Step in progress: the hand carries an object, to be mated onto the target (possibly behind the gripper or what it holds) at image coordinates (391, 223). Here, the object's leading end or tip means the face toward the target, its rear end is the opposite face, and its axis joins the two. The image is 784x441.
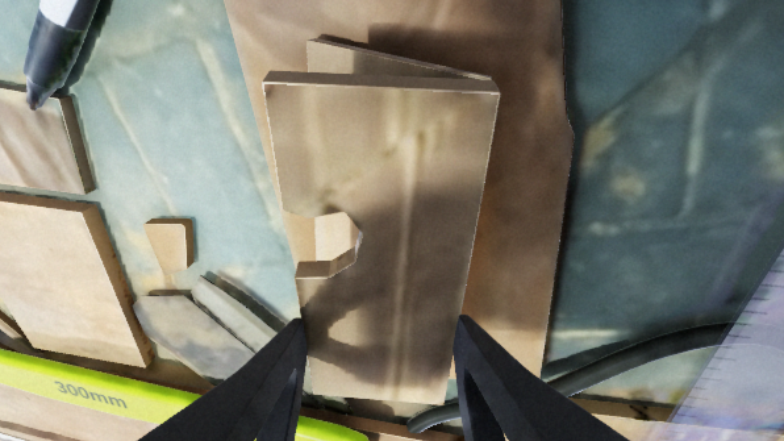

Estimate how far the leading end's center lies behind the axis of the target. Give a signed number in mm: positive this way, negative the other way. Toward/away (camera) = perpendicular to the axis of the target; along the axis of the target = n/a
6
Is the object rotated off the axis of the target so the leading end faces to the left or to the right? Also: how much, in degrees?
left, 11°
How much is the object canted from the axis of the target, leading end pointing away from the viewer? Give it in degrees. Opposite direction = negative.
-2
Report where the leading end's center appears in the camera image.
(380, 274)
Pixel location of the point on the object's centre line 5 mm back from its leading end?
(379, 286)
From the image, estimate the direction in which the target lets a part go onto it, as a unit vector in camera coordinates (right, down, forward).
[0.22, -0.50, 0.84]
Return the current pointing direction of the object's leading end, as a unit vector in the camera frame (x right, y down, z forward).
[0.03, -0.58, 0.81]
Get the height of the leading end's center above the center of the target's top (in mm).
20 mm
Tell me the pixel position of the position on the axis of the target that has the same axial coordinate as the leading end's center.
(379, 257)
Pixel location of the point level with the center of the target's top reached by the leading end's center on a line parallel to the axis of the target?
(391, 238)
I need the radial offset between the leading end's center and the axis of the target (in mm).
6 mm
